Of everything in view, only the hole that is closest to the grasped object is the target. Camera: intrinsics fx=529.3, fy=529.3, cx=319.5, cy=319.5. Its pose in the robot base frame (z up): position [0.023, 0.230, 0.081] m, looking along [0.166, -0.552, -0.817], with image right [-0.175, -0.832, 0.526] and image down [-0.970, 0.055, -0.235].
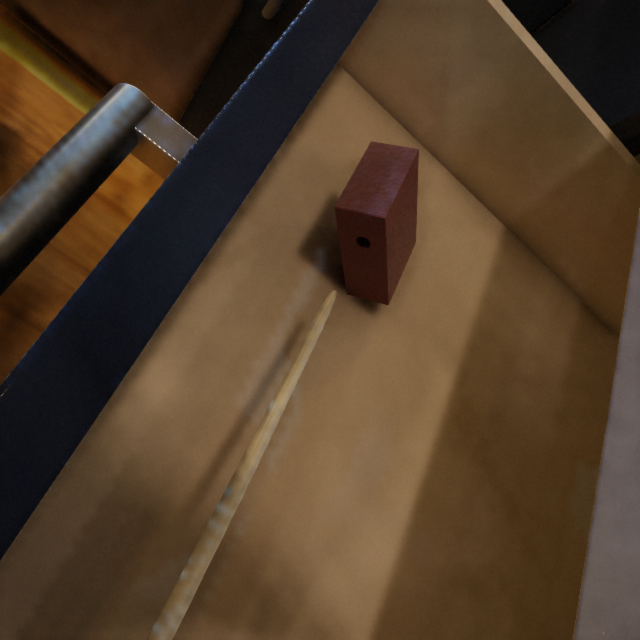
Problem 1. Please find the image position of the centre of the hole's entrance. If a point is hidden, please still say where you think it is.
(363, 242)
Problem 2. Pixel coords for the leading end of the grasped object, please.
(334, 291)
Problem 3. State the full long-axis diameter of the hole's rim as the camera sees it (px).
15
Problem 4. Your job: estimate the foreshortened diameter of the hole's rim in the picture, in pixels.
10
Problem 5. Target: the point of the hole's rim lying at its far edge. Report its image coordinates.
(361, 246)
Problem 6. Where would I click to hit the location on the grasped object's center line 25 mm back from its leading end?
(318, 323)
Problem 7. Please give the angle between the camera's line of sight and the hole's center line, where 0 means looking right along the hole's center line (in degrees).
52
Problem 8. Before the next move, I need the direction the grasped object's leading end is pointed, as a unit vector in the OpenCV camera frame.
[0.32, -0.63, 0.70]
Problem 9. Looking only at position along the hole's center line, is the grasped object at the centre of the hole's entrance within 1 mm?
no
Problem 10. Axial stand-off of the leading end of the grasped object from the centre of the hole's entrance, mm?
32.4 mm
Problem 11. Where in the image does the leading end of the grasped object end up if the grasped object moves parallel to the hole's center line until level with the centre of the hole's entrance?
(358, 244)
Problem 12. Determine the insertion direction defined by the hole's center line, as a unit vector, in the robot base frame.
[0.77, -0.64, 0.00]
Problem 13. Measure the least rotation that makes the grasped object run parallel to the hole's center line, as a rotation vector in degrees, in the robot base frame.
[-10, -12, 6]
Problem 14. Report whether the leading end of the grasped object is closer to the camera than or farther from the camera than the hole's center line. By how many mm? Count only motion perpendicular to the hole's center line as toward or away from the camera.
3.8 mm farther
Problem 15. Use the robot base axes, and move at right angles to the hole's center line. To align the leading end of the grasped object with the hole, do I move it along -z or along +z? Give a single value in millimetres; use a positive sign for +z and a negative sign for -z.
4.2
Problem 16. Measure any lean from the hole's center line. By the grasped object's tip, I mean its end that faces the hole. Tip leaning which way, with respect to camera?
Away from the camera.
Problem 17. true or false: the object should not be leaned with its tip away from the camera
true
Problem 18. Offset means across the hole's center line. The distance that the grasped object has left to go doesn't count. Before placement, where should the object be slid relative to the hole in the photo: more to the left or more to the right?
It should be slid more to the right.
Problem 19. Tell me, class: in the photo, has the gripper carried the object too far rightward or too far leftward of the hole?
It has carried it too far leftward.
